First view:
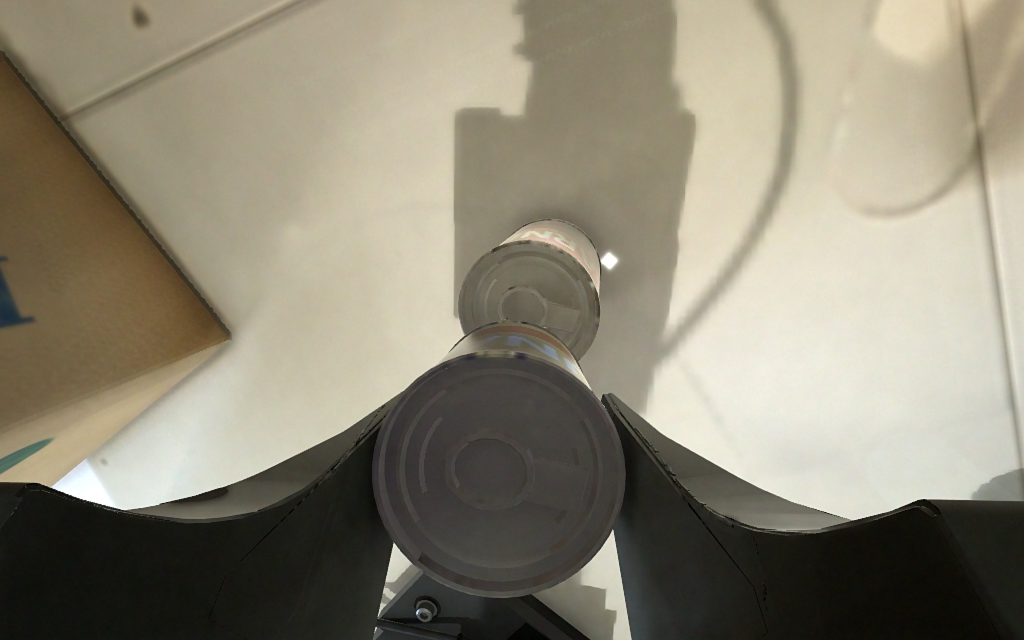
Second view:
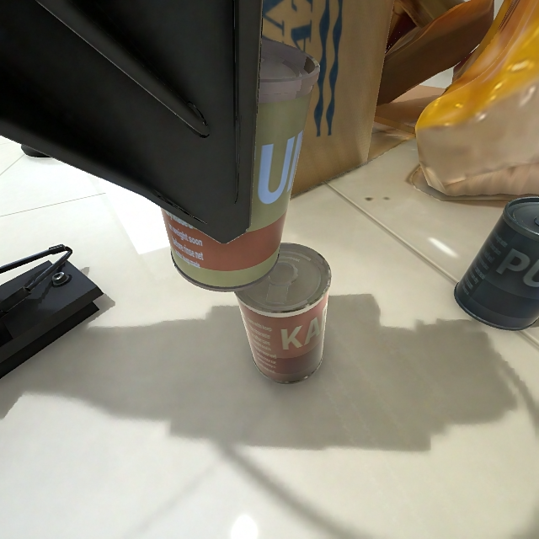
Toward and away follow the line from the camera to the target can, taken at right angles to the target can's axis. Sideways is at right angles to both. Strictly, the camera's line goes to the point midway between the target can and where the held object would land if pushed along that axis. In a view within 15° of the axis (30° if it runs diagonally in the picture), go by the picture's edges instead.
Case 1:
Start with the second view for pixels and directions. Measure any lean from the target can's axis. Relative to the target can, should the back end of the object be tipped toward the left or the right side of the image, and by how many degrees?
Toward the left side, 10.8 degrees
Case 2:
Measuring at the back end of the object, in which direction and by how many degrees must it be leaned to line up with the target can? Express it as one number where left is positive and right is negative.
+10.8°
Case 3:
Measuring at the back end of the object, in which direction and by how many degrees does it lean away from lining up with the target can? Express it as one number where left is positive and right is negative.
-10.8°
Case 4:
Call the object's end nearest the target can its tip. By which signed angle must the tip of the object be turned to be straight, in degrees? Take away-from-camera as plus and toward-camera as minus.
-9.3°
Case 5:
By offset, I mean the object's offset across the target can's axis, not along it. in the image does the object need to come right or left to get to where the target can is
right
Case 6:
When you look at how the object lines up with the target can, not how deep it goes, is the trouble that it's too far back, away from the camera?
Yes
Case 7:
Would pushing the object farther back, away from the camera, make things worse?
Yes
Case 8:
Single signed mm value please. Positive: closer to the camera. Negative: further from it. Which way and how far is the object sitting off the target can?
-7.3
